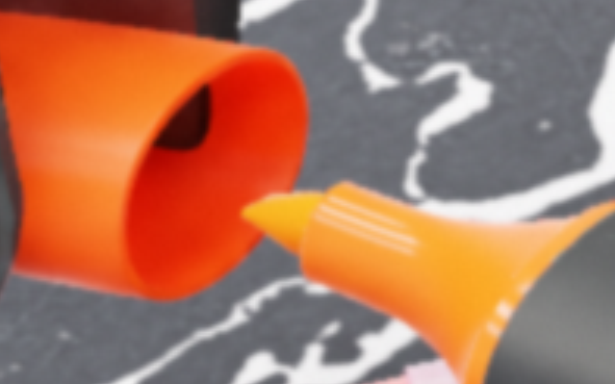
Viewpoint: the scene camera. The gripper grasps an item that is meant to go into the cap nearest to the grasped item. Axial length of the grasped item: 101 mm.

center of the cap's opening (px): (216, 174)
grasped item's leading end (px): (254, 202)
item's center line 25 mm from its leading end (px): (544, 318)
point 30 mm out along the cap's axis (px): (562, 236)
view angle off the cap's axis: 58 degrees
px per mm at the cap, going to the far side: 6.9
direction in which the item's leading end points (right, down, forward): [-0.84, -0.33, 0.43]
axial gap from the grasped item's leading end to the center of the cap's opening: 5.7 mm
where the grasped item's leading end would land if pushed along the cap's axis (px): (190, 191)
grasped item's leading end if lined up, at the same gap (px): (279, 185)
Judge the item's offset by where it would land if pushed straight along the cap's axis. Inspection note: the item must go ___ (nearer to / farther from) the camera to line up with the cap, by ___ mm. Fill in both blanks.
Farther from, 3.3 mm
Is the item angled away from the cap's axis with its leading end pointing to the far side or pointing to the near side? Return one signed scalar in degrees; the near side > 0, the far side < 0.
6
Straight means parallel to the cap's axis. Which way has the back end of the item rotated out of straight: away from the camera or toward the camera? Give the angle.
Away from the camera, 6°
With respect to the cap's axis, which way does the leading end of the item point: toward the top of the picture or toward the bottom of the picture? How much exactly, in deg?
up, 10 degrees
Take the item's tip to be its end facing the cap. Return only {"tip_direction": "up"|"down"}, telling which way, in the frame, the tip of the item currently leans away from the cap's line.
{"tip_direction": "up"}
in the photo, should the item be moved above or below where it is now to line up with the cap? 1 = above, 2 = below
1
